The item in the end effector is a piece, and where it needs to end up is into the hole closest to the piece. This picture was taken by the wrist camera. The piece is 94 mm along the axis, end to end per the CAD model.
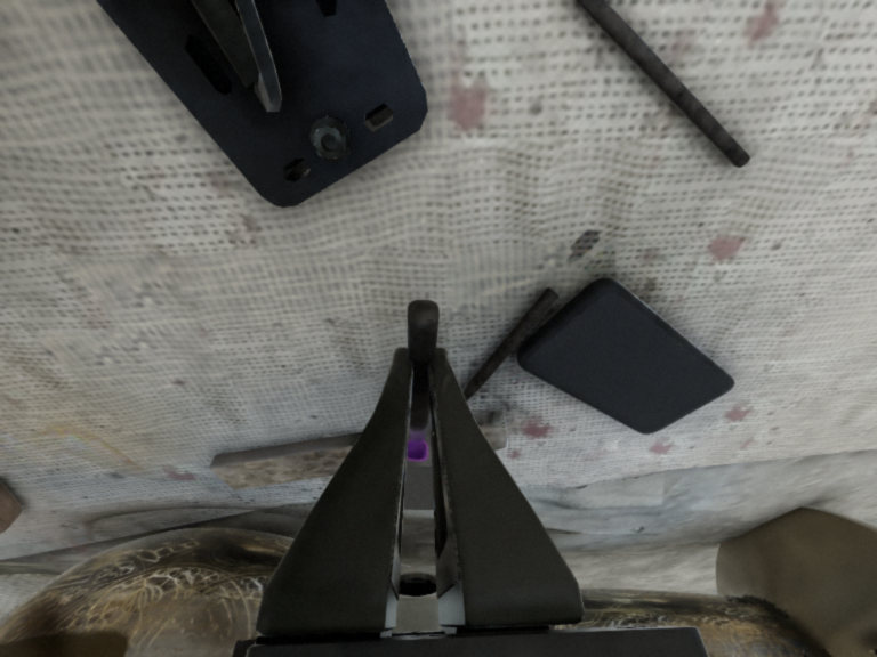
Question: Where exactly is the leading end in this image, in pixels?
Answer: [417, 439]
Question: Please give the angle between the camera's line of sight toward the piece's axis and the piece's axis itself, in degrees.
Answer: 21
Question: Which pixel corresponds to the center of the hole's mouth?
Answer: [416, 450]
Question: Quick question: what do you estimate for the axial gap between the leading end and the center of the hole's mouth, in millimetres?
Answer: 5
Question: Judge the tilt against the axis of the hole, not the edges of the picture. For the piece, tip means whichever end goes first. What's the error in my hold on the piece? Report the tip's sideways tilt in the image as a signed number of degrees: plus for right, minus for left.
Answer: 4°
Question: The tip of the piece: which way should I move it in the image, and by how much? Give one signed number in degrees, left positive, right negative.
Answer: 4°
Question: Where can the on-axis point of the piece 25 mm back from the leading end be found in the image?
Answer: [418, 417]
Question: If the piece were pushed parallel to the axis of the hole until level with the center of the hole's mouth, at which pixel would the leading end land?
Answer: [416, 445]
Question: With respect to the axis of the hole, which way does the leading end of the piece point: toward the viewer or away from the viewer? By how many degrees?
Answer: 13 deg away
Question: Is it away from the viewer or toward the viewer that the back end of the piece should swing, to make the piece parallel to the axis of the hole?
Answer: away
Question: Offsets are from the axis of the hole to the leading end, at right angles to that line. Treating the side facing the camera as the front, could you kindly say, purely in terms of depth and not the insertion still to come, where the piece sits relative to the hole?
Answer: Behind it
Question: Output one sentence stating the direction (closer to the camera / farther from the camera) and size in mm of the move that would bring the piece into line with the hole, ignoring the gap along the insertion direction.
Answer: Move it 3 mm closer to the camera.
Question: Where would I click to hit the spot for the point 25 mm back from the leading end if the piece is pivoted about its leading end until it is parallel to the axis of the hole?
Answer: [424, 407]
